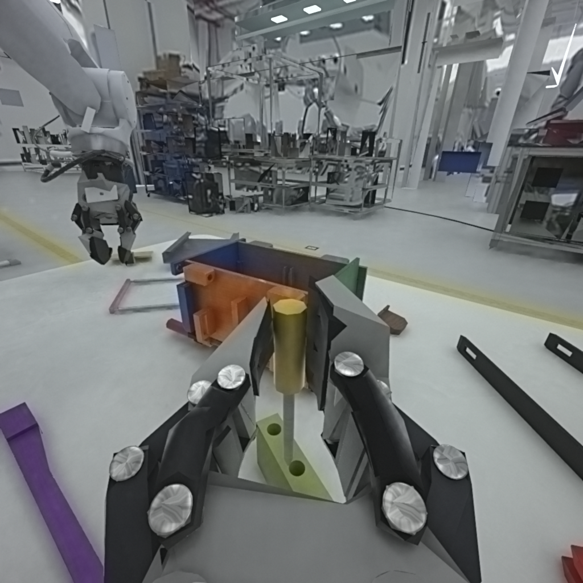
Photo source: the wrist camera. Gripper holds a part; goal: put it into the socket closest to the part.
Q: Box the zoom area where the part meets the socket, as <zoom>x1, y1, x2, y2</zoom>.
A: <zoom>240, 430, 340, 530</zoom>
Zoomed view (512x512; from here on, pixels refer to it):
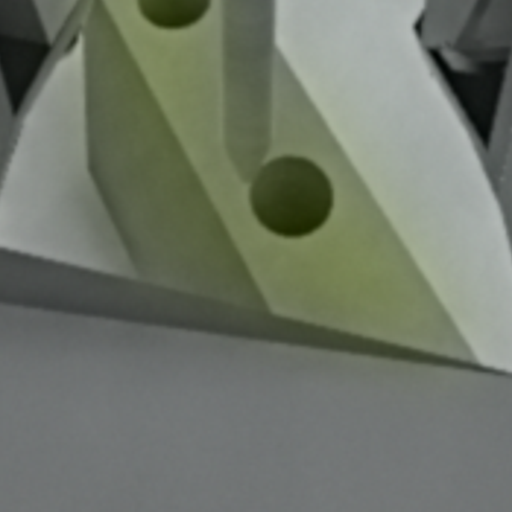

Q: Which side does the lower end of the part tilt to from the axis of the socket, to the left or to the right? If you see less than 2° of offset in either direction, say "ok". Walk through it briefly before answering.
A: Lower end at (246, 176)
20 mm back along its center line: (247, 55)
If it were straight, that would be at (250, 57)
The difference has a component of 3.1 px to the left
At about 9.29 px/mm, that's 3.1 / 9.29 = 0.3 mm
Its tail end leans asin(0.3 / 20) = 1° that way, so its lower end points to the right
So: ok

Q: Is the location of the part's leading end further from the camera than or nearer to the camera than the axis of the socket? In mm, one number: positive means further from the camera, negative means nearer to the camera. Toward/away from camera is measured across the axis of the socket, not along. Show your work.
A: Lower end at (246, 176), socket at (291, 195)
Gap along the axis ≈ 13.2 mm
Pushed straight in, it lands at (244, 248)
Its miss has a component of 56.1 px nearer to the camera
Scale that way ≈ 8.29 px/mm
Offset = 56.1 / 8.29 = 6.8 mm
So: -6.8

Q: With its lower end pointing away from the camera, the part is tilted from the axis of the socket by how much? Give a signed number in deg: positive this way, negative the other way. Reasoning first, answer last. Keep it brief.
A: If it were straight, the part would be seen about 34° from end-on
It's seen about 35° from end-on
Its tail end leans 35 - 34 = 1° further from the camera, so its lower end points nearer to the camera
So: -1

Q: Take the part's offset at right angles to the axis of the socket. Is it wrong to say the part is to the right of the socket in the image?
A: Yes

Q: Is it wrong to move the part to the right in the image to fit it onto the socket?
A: No

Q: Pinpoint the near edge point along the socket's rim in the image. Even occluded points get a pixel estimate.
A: (290, 238)

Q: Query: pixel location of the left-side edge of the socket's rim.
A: (248, 193)

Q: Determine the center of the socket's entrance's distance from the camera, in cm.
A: 21.3 cm

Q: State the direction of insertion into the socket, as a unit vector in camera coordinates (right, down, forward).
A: [-0.03, 0.90, 0.43]

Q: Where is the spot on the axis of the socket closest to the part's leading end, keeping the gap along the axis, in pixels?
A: (295, 124)
